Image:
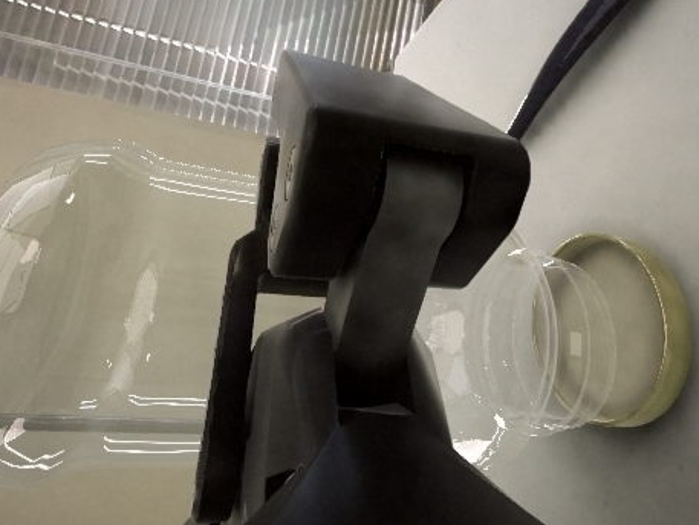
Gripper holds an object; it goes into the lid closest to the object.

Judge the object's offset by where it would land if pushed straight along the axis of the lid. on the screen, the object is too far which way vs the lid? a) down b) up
a

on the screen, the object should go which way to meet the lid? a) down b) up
b

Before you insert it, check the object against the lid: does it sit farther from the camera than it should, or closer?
Farther

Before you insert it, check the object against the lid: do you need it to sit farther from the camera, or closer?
Closer
